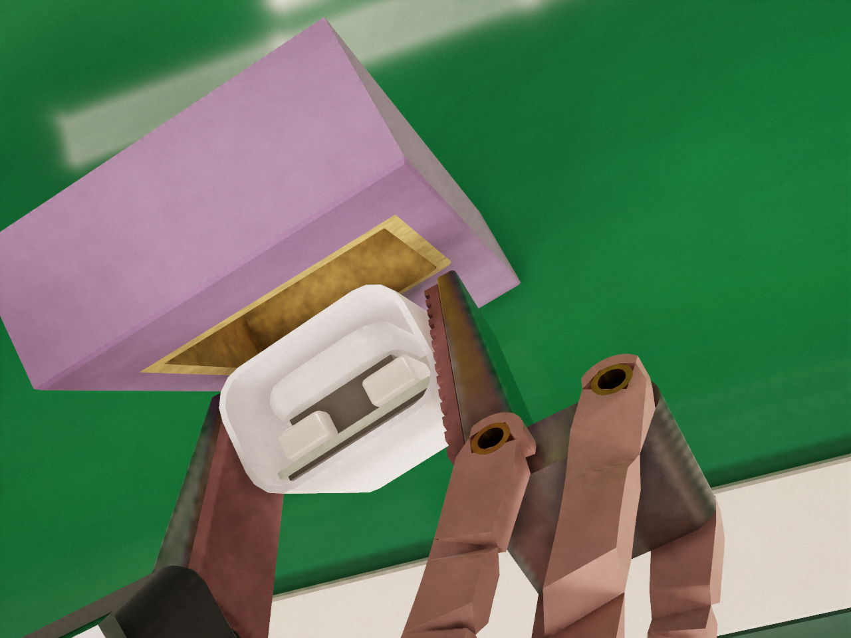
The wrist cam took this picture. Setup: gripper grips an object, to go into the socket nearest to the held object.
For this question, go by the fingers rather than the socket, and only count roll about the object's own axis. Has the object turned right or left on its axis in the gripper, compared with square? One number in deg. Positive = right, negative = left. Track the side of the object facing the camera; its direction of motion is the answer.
-1.2

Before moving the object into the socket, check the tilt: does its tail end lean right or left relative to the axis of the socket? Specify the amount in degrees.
left, 0.4°

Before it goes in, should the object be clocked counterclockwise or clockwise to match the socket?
clockwise

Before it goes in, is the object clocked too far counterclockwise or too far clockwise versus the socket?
counterclockwise

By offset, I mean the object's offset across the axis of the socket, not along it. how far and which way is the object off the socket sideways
0.7 mm right

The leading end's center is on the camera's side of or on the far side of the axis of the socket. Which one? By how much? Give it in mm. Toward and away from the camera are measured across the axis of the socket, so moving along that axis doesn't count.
far side, 12.4 mm

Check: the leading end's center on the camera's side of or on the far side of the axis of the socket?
far side

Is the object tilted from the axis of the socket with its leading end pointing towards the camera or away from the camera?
away

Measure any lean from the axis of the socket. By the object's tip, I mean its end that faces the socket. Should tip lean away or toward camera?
toward
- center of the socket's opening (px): (317, 310)
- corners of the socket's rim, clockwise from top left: (163, 363), (384, 228), (440, 267), (268, 370)
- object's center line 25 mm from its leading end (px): (393, 446)
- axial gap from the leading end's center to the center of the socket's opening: 6.9 mm
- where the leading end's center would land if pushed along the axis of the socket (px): (326, 320)
